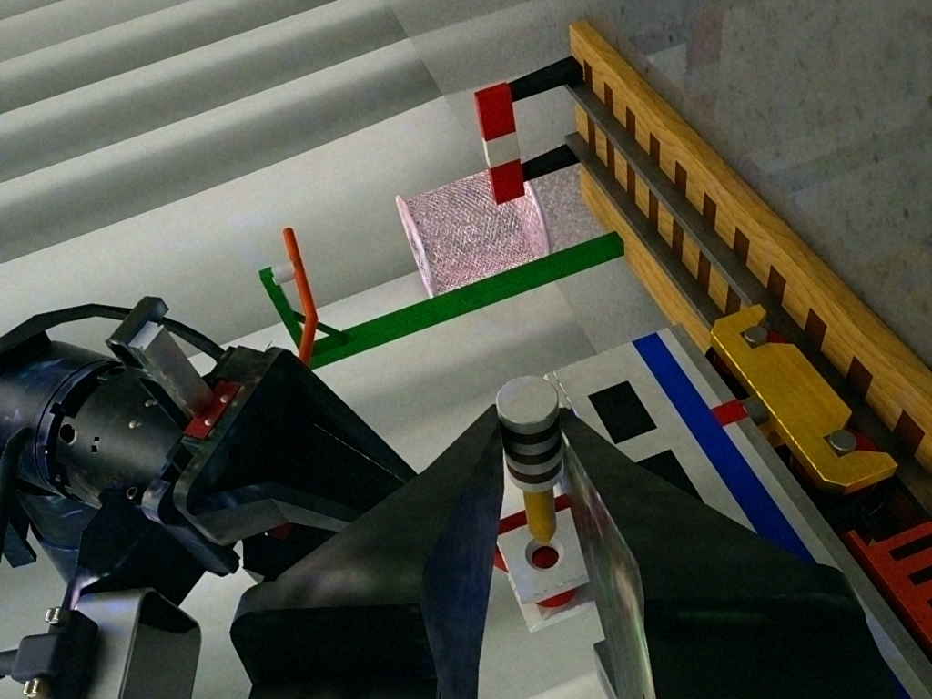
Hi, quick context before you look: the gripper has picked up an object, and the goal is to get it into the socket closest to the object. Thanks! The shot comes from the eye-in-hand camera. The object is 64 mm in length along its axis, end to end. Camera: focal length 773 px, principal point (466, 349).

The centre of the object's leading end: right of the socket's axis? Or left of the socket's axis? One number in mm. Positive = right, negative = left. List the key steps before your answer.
Leading end at (544, 540), socket at (544, 553)
Gap along the axis ≈ 13.8 mm
Pushed straight in, it lands at (547, 561)
Its miss has a component of 2.1 px right
Scale that way ≈ 3.36 px/mm
Offset = 2.1 / 3.36 = 0.6 mm
Answer: +0.6
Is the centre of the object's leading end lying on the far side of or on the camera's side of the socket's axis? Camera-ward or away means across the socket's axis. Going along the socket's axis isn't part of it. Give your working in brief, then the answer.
Leading end at (544, 540), socket at (544, 553)
Gap along the axis ≈ 13.8 mm
Pushed straight in, it lands at (547, 561)
Its miss has a component of 8.5 px towards the camera
Scale that way ≈ 3.16 px/mm
Offset = 8.5 / 3.16 = 2.7 mm
Answer: Camera's side
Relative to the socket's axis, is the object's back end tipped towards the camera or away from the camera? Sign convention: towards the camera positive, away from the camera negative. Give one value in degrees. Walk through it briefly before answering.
If it were straight, the object would be seen about 26° from end-on
It's seen about 29° from end-on
Its back end leans 29 - 26 = 3° away from the camera, so its leading end points towards the camera
Answer: -3
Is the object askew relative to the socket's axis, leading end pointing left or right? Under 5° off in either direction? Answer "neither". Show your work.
Leading end at (544, 540)
50 mm back along its center line: (531, 434)
If it were straight, that would be at (528, 444)
The difference has a component of 4.5 px right
At about 4.25 px/mm, that's 4.5 / 4.25 = 1.1 mm
Its back end leans asin(1.1 / 50) = 1° that way, so its leading end points left
Answer: neither
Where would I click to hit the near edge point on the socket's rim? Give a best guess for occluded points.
(546, 569)
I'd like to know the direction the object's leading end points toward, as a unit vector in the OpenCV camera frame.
[0.13, 0.68, 0.72]
